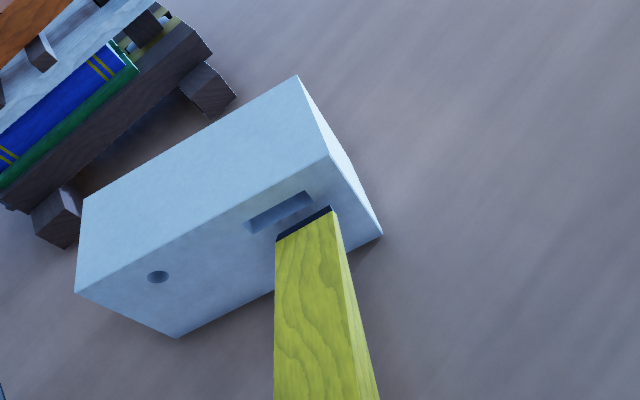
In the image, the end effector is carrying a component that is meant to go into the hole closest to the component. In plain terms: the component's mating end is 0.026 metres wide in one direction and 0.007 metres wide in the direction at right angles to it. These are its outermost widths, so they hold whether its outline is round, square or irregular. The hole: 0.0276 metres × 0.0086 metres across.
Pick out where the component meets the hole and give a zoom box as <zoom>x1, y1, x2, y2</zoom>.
<zoom>150, 100, 450, 400</zoom>
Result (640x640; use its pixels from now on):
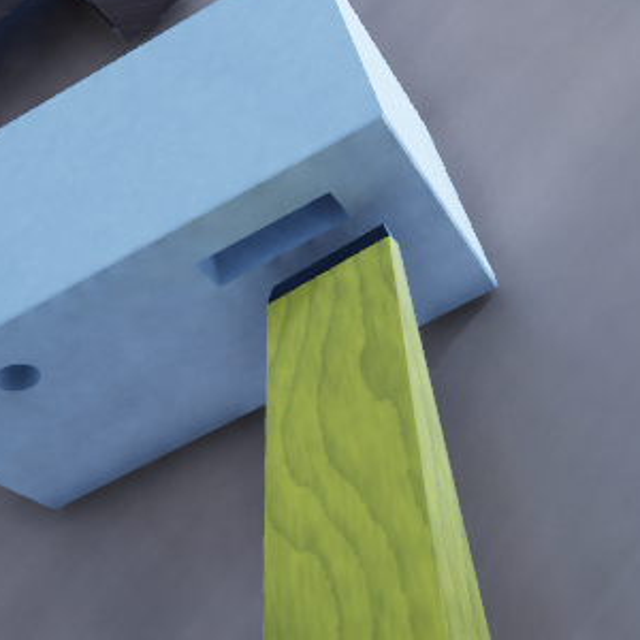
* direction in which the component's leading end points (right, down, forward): [-0.10, -0.64, 0.76]
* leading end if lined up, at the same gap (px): [278, 261]
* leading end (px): [329, 256]

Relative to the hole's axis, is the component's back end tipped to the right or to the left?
left

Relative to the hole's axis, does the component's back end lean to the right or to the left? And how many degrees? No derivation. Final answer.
8° left
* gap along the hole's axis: 5.0 mm

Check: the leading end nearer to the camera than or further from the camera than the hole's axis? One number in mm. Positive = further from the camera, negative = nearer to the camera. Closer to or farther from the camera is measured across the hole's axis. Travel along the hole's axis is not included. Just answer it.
2.6

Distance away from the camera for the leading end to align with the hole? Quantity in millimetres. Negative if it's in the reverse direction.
-2.6
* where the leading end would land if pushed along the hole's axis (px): [322, 235]
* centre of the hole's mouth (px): [272, 241]

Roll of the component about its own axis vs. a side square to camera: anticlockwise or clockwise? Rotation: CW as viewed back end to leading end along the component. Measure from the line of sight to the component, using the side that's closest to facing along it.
anticlockwise
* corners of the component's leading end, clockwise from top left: [271, 285], [383, 220], [389, 226], [277, 290]

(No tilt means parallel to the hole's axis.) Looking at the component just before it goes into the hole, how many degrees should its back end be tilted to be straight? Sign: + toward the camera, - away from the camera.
-9°

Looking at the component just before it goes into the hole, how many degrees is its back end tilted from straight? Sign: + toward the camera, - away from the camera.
+9°
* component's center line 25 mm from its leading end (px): [341, 364]

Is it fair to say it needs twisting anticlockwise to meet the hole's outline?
No

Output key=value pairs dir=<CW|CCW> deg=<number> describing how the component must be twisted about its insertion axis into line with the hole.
dir=CW deg=7
